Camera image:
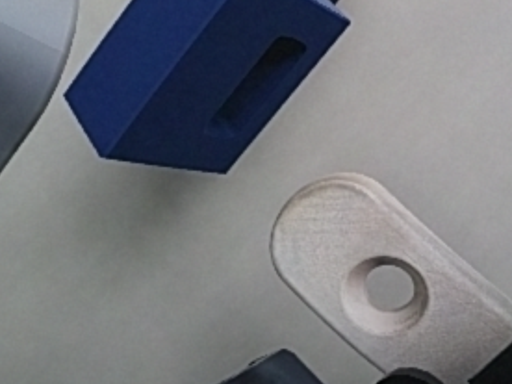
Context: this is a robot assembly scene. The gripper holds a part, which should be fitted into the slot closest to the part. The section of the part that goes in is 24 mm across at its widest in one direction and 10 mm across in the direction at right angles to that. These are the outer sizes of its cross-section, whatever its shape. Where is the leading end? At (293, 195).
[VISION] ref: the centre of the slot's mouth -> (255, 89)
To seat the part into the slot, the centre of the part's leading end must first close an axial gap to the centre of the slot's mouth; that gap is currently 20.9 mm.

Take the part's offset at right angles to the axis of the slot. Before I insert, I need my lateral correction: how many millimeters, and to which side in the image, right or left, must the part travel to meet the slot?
7.5 mm, right
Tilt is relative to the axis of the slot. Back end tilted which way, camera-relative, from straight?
Away from the camera.
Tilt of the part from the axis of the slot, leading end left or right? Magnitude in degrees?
3 degrees left
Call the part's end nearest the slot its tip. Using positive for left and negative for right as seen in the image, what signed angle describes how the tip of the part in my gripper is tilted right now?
3°
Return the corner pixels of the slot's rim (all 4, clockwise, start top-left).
(281, 32), (310, 46), (232, 140), (199, 133)
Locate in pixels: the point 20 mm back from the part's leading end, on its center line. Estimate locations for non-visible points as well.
(375, 274)
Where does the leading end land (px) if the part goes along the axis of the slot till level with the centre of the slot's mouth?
(226, 116)
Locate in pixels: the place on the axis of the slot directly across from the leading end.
(324, 166)
